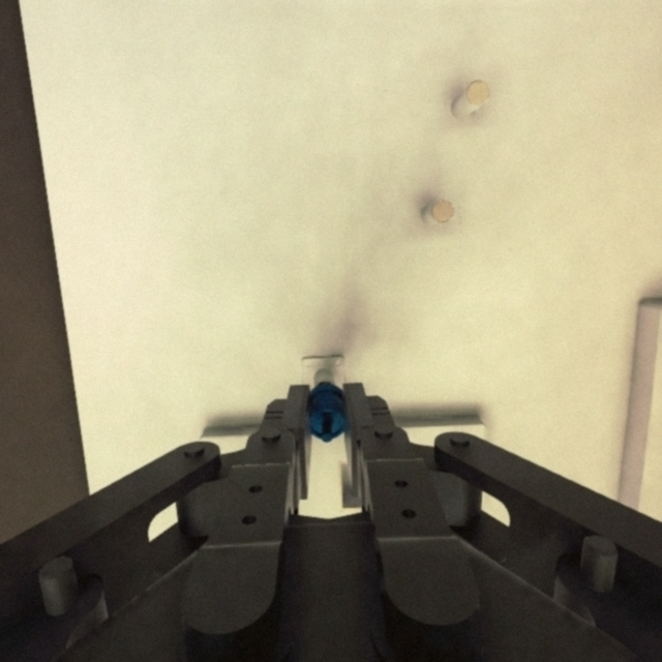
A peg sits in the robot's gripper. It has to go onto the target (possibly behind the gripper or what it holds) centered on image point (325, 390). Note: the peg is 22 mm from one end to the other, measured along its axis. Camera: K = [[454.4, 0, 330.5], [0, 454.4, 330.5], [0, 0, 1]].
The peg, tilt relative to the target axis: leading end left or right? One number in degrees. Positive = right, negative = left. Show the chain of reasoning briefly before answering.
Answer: Leading end at [326, 398]
20 mm back along its center line: [327, 434]
If it were straight, that would be at [329, 419]
The difference has a component of 3.0 px left
At about 3.06 px/mm, that's 3.0 / 3.06 = 1.0 mm
Its back end leans asin(1.0 / 20) = 3° that way, so its leading end points right
Answer: +3
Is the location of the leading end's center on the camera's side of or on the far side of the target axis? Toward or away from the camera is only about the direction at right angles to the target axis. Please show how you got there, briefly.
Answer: Leading end at [326, 398], target at [325, 390]
Gap along the axis ≈ 3.1 mm
Pushed straight on, it lands at [326, 395]
Its miss has a component of 5.0 px away from the camera
Scale that way ≈ 2.55 px/mm
Offset = 5.0 / 2.55 = 2.0 mm
Answer: far side
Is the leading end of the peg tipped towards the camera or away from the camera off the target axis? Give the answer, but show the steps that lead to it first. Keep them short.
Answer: If it were straight, the peg would be seen about 20° from end-on
It's seen about 36° from end-on
Its back end leans 36 - 20 = 16° away from the camera, so its leading end points towards the camera
Answer: towards
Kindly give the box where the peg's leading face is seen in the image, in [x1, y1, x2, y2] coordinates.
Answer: [307, 383, 345, 413]
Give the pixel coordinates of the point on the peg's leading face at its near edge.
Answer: [325, 382]
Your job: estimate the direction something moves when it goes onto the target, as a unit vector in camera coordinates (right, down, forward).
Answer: [-0.04, -0.19, 0.98]
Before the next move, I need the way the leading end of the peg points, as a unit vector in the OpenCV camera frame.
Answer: [-0.02, -0.46, 0.89]
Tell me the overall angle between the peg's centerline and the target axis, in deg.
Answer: 16
